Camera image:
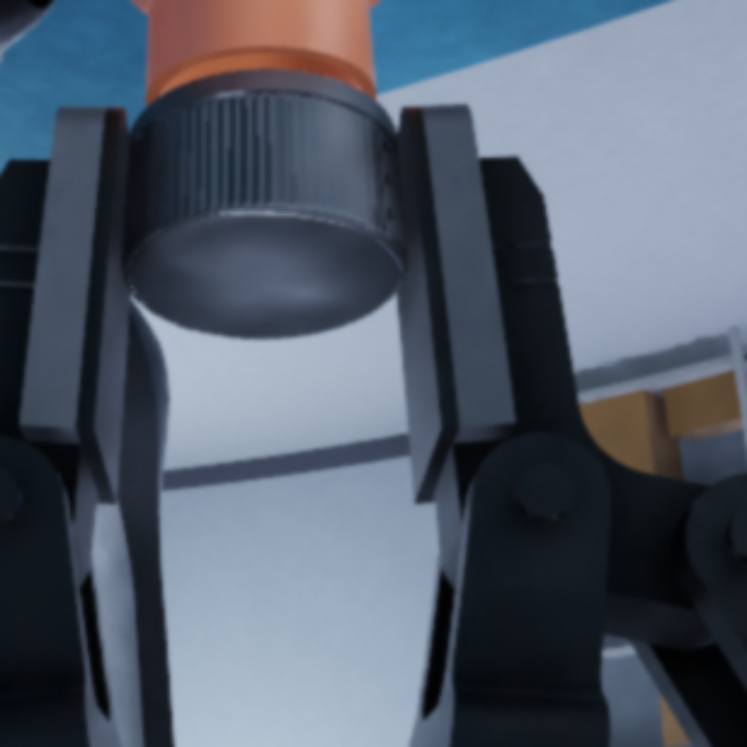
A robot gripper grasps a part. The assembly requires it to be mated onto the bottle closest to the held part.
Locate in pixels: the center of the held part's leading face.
(263, 148)
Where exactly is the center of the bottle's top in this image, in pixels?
(261, 102)
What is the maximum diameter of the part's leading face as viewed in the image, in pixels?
269
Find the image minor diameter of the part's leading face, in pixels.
149
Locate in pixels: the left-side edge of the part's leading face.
(128, 150)
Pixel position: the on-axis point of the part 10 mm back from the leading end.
(264, 225)
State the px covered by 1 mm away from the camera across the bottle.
4.1
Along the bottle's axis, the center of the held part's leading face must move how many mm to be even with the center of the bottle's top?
3.1 mm
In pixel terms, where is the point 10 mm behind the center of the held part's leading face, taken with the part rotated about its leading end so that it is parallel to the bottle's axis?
(265, 232)
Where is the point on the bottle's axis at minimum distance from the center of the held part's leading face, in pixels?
(261, 127)
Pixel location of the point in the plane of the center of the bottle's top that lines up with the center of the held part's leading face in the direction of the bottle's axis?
(262, 123)
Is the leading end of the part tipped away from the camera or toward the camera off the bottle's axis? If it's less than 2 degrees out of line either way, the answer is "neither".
Away
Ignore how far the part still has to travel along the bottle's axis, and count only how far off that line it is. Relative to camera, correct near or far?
Near
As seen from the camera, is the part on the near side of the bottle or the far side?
far
